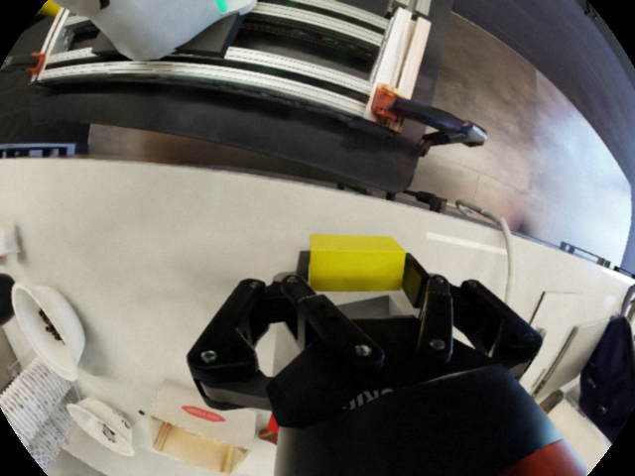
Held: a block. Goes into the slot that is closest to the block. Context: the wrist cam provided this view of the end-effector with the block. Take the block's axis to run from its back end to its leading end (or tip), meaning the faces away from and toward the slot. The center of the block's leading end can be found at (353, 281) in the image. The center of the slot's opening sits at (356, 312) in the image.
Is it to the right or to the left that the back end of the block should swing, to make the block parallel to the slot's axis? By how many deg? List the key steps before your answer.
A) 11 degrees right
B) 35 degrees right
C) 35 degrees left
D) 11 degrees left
Leading end at (353, 281)
20 mm back along its center line: (356, 255)
If it were straight, that would be at (350, 254)
The difference has a component of 5.6 px to the right
At about 1.5 px/mm, that's 5.6 / 1.5 = 3.7 mm
Its back end leans asin(3.7 / 20) = 11° that way, so its leading end points to the left
=> D
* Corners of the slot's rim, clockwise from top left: (313, 309), (389, 294), (403, 314), (316, 332)
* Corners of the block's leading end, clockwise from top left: (309, 271), (389, 272), (401, 291), (309, 291)
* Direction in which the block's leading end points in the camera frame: [-0.04, 0.94, 0.33]
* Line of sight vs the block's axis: 61 degrees
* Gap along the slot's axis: 26.2 mm
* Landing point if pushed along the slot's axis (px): (356, 312)
